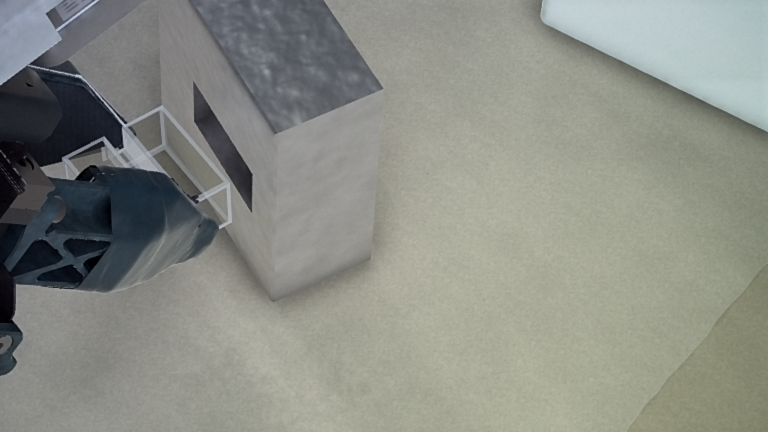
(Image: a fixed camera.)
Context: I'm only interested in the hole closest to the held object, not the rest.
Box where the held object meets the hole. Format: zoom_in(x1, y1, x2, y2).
zoom_in(140, 0, 430, 290)
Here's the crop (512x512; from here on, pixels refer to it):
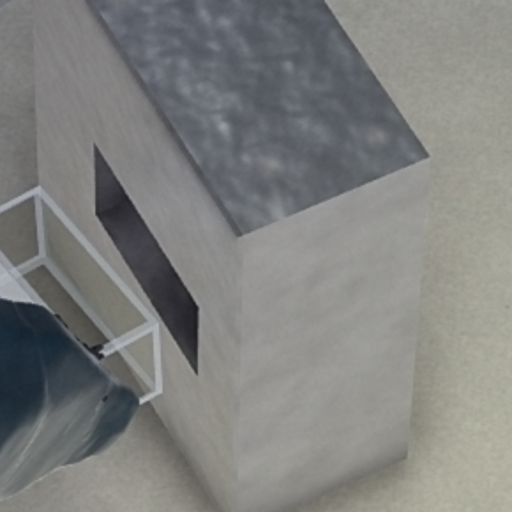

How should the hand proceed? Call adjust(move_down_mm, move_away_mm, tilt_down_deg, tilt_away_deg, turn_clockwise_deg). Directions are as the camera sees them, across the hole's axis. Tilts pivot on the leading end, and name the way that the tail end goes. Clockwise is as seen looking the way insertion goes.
adjust(-1.3, -3.7, -5, 4, 4)

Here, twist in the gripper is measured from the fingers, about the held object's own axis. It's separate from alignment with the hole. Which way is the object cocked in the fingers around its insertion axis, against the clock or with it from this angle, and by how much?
Against the clock, 3°

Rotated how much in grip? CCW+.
+3°
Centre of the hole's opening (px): [145, 259]
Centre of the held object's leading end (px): [101, 288]
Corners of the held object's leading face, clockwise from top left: [39, 185], [158, 322], [162, 392], [45, 255]
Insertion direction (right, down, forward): [0.87, -0.38, 0.31]
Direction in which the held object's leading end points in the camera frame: [0.81, -0.46, 0.36]
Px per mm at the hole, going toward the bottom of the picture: 7.5
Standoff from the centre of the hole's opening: 6 mm
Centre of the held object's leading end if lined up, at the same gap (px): [103, 277]
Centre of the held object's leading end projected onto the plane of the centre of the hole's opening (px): [142, 271]
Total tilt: 6 degrees
